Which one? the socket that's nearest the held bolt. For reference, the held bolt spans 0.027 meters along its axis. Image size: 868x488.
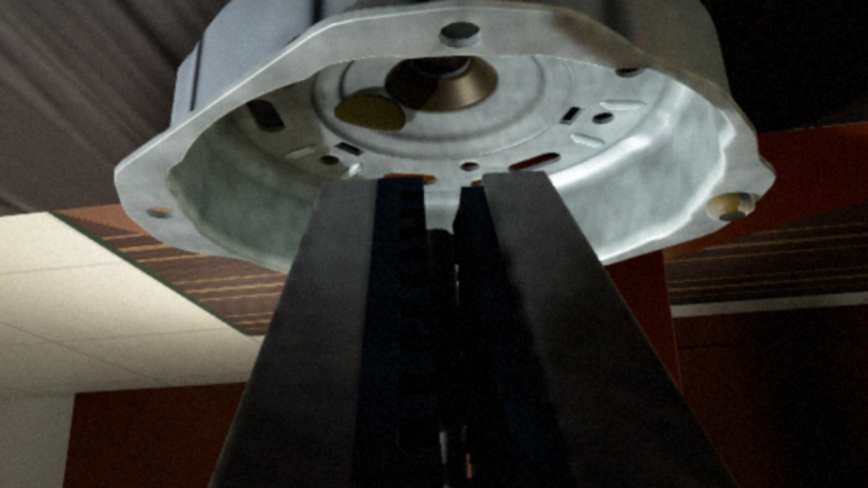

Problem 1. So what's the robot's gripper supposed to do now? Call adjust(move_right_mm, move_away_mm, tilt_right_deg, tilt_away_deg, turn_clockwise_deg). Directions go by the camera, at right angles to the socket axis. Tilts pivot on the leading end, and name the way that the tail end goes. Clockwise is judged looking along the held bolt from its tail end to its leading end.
adjust(3.6, -4.9, -1, -5, 0)
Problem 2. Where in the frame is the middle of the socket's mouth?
[460, 35]
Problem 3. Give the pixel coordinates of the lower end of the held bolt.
[434, 232]
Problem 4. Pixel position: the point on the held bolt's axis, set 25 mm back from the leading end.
[447, 481]
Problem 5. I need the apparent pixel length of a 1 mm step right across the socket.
9.3
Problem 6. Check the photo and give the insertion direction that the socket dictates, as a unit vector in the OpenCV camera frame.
[-0.02, -0.93, 0.36]
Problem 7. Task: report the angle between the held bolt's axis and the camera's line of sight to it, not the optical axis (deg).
74°
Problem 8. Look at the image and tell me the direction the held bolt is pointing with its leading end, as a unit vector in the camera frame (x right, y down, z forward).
[-0.04, -0.96, 0.27]
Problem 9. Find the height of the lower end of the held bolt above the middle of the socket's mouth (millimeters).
21 mm
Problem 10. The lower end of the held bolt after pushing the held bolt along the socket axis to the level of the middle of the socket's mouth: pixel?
[429, 62]
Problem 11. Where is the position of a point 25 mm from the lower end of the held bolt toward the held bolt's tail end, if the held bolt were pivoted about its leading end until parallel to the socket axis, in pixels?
[442, 481]
